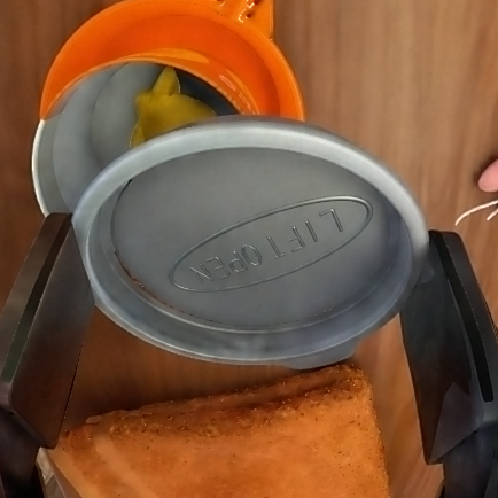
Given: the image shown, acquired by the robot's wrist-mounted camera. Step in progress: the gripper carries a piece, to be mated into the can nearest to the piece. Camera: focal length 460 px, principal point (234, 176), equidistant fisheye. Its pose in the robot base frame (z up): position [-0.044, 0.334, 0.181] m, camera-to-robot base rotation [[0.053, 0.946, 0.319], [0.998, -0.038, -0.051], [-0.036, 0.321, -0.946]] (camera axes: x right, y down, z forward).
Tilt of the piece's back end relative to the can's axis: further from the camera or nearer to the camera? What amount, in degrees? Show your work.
If it were straight, the piece would be seen about 27° from end-on
It's seen about 47° from end-on
Its back end leans 47 - 27 = 20° further from the camera, so its leading end points nearer to the camera
Answer: 20° further
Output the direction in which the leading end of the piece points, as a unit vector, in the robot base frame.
[-0.34, 0.03, -0.94]
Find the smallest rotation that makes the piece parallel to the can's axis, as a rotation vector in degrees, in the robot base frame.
[-2, -20, 0]
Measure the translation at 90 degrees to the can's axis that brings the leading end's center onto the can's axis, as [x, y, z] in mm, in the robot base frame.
[-3.7, -27.8, 0.0]
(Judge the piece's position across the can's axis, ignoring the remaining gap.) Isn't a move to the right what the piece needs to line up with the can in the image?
No
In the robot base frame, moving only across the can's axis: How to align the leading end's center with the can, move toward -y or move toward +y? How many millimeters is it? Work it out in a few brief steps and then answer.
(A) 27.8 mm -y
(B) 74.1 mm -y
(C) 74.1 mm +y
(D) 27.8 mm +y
Move to the right ≈ -27.2 mm, along [0.37, 0.93, 0.00]
Move further from the camera ≈ 6.9 mm, along [0.93, -0.37, 0.00]
y: -27.2 × 0.93 + 6.9 × -0.37 = -27.8 mm
Answer: A
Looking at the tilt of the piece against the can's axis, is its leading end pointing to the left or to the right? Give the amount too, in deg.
6° left
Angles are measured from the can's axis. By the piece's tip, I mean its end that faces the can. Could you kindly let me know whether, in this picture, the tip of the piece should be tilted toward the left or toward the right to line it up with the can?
The tip should be tilted toward the right.
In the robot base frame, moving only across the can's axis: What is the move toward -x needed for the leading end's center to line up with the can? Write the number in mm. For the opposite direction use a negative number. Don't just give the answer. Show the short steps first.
Move to the right ≈ -27.2 mm, along [0.37, 0.93, 0.00]
Move further from the camera ≈ 6.9 mm, along [0.93, -0.37, 0.00]
x: -27.2 × 0.37 + 6.9 × 0.93 = -3.6 mm
Answer: +3.6
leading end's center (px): (250, 244)
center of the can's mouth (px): (142, 181)
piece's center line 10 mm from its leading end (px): (249, 285)
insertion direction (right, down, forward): [0.04, -0.32, 0.95]
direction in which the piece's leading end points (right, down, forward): [0.05, -0.63, 0.78]
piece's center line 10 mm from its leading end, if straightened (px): (250, 270)
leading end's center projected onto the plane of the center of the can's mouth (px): (250, 190)
